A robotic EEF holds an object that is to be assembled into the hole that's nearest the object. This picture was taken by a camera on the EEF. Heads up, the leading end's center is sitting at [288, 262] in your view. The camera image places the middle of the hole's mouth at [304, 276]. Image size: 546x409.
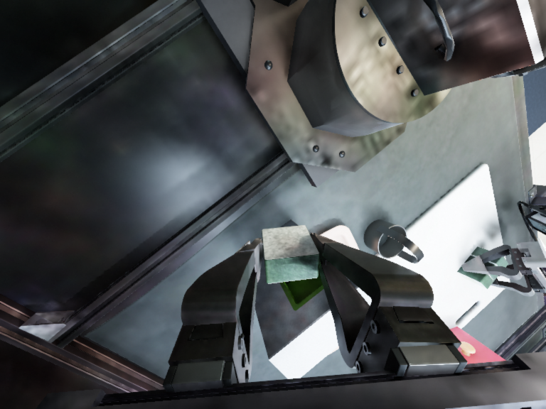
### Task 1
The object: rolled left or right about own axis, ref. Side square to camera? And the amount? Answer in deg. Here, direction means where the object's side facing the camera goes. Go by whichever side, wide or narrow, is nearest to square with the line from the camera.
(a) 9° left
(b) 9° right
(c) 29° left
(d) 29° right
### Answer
b
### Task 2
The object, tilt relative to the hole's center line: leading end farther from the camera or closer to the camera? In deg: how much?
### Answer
9° farther
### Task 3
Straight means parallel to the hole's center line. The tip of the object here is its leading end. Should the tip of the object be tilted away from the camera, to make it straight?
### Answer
No
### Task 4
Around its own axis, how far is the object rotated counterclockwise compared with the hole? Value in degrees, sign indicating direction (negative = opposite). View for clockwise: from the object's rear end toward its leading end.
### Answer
-14
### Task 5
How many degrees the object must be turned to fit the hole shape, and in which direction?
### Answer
14° counterclockwise
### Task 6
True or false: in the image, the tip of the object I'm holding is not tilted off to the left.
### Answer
False
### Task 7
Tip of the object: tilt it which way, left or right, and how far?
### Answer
25° to the right
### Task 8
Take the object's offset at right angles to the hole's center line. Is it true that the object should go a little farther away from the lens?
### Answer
Yes
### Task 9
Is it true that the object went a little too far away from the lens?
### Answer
No
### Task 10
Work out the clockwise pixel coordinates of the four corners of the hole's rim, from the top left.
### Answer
[280, 276], [310, 253], [334, 275], [296, 305]
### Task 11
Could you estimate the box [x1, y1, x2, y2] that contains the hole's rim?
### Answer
[280, 253, 334, 305]
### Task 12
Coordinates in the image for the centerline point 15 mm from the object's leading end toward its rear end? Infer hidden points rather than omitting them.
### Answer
[287, 246]
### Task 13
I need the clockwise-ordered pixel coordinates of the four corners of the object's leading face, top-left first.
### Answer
[263, 250], [304, 245], [318, 278], [266, 284]
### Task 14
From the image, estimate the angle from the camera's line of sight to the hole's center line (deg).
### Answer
47
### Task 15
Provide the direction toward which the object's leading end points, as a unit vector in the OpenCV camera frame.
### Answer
[0.06, 0.91, 0.41]
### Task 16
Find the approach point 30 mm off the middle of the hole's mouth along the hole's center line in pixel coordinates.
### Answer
[288, 252]
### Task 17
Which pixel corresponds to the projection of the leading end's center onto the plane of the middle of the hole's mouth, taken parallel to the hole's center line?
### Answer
[304, 287]
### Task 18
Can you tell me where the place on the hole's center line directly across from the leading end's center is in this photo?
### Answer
[288, 252]
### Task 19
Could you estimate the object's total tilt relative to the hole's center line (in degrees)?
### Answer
27
